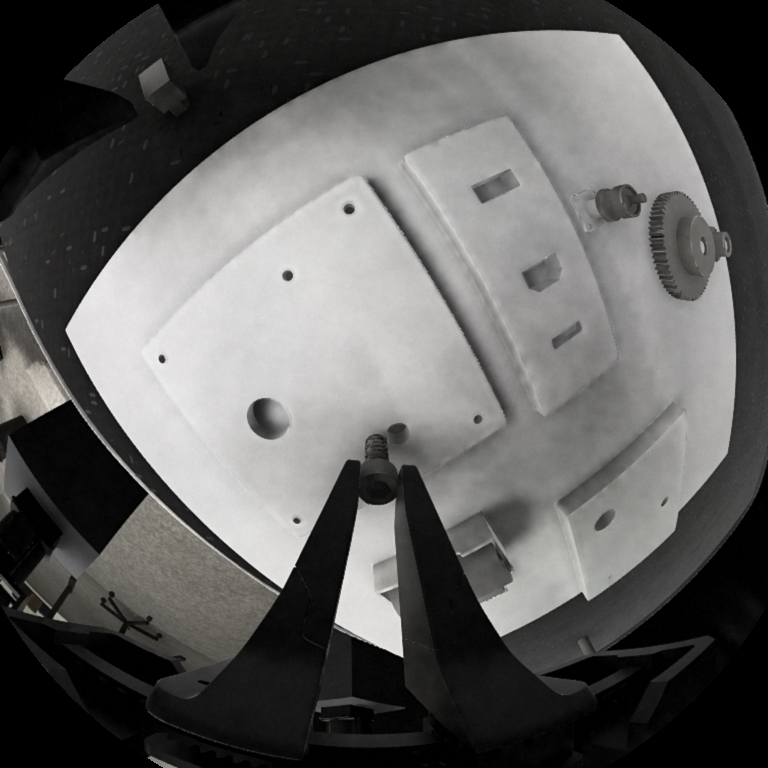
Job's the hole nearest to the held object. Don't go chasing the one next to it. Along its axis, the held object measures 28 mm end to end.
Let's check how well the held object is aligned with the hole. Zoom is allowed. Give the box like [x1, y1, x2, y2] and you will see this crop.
[330, 390, 440, 500]
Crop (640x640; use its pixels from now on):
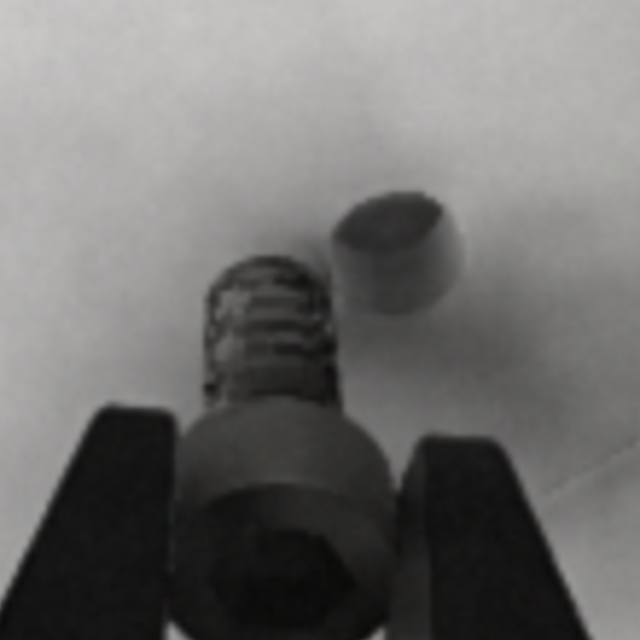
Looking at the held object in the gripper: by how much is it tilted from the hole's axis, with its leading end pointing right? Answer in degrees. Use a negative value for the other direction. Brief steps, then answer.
Leading end at [267, 305]
20 mm back along its center line: [275, 487]
If it were straight, that would be at [284, 480]
The difference has a component of 10.0 px left
At about 18.42 px/mm, that's 10.0 / 18.42 = 0.5 mm
Its back end leans asin(0.5 / 20) = 1° that way, so its leading end points right
Answer: 1
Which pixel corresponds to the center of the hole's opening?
[397, 255]
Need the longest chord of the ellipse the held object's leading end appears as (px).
127
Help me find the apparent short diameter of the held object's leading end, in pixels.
109
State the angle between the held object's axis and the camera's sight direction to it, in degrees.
30
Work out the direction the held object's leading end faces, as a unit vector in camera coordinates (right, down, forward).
[-0.05, -0.33, 0.94]
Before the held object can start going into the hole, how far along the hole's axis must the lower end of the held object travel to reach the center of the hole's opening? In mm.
2.3 mm
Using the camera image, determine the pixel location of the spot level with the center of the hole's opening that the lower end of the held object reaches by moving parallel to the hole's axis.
[266, 288]
